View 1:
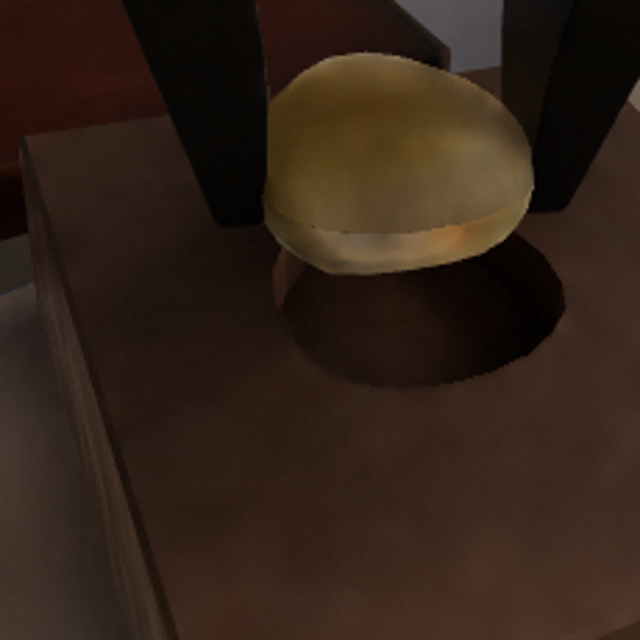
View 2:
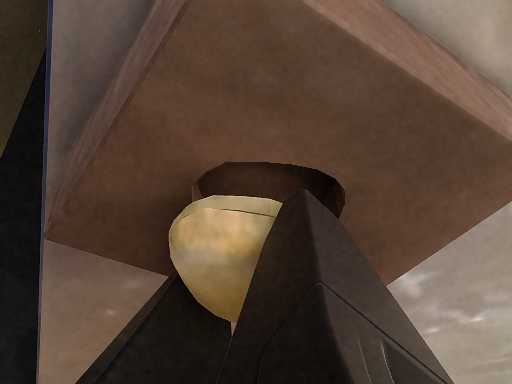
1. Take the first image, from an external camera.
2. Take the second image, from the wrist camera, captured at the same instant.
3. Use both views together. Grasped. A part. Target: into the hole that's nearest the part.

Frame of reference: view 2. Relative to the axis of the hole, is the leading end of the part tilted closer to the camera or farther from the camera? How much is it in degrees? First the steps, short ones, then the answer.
Leading end at (247, 240)
10 mm back along its center line: (244, 283)
If it were straight, that would be at (251, 287)
The difference has a component of 4.0 px closer to the camera
At about 3.31 px/mm, that's 4.0 / 3.31 = 1.2 mm
Its tail end leans asin(1.2 / 10) = 7° that way, so its leading end points farther from the camera
Final answer: 7° farther
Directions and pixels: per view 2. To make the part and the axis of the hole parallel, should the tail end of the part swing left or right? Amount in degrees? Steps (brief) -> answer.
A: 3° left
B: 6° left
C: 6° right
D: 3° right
Leading end at (247, 240)
10 mm back along its center line: (244, 283)
If it were straight, that would be at (251, 287)
The difference has a component of 5.9 px left
At about 6.02 px/mm, that's 5.9 / 6.02 = 1.0 mm
Its tail end leans asin(1.0 / 10) = 6° that way, so its leading end points right
Final answer: C
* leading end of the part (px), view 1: (378, 206)
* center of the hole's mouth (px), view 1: (411, 272)
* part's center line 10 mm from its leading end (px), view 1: (381, 109)
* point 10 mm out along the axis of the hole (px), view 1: (418, 189)
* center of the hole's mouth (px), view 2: (265, 209)
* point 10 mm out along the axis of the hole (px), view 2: (270, 252)
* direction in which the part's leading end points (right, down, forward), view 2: [0.04, -0.64, 0.76]
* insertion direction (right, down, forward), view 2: [-0.07, -0.73, 0.68]
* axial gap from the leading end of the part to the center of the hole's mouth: 6.6 mm
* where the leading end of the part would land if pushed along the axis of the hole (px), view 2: (245, 212)
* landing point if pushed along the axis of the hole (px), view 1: (374, 260)
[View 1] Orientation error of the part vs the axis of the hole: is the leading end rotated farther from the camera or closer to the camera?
closer
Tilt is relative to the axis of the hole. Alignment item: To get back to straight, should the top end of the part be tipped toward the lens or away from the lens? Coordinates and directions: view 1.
The top end should be tipped 9° toward the lens.
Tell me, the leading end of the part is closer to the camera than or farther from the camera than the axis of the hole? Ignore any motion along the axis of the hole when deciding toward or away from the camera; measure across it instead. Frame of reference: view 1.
farther
